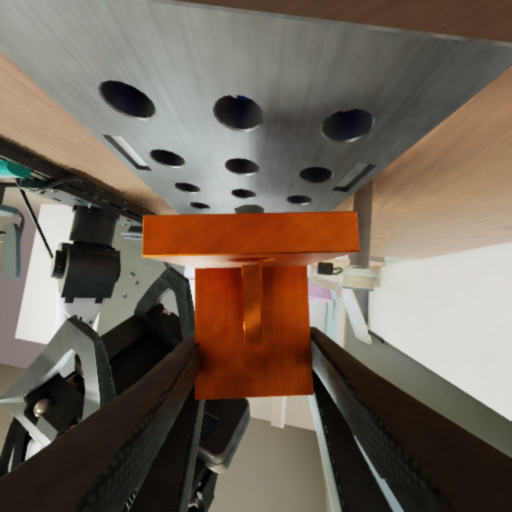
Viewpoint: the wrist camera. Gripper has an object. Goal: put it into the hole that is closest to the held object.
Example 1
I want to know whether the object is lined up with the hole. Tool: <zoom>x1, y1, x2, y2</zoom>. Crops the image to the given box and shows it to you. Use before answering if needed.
<zoom>160, 100, 360, 300</zoom>
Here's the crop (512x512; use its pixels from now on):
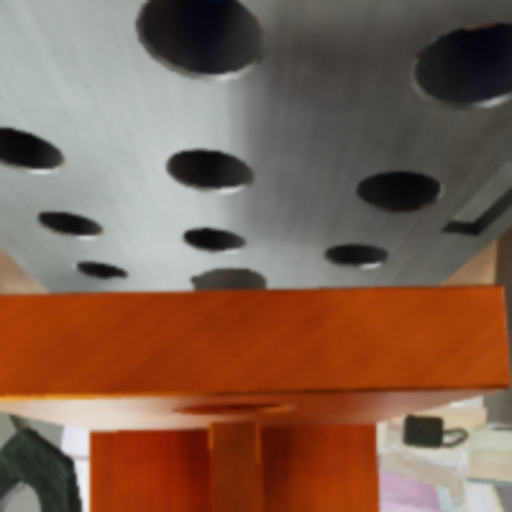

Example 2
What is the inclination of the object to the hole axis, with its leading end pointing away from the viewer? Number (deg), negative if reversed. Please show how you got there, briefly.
If it were straight, the object would be seen about 73° from end-on
It's seen about 72° from end-on
Its rear end leans 73 - 72 = 1° toward the viewer, so its leading end points away from the viewer
Answer: 1

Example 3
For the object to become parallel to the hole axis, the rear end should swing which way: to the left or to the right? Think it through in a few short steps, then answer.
Leading end at [230, 278]
20 mm back along its center line: [233, 425]
If it were straight, that would be at [214, 425]
The difference has a component of 18.9 px to the right
At about 7.56 px/mm, that's 18.9 / 7.56 = 2.5 mm
Its rear end leans asin(2.5 / 20) = 7° that way, so its leading end points to the left
Answer: left

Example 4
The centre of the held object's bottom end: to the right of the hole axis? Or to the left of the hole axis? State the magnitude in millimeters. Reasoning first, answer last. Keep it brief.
Leading end at [230, 278], hole at [210, 172]
Gap along the axis ≈ 11.4 mm
Pushed straight in, it lands at [238, 197]
Its miss has a component of 30.5 px to the right
Scale that way ≈ 7.59 px/mm
Offset = 30.5 / 7.59 = 4.0 mm
Answer: 4.0 mm right

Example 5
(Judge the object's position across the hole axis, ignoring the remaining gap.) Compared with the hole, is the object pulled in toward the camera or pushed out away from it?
Pushed out
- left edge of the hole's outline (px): [168, 167]
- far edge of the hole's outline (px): [209, 191]
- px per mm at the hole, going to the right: 7.9
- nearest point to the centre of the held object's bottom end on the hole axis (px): [200, 260]
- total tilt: 7°
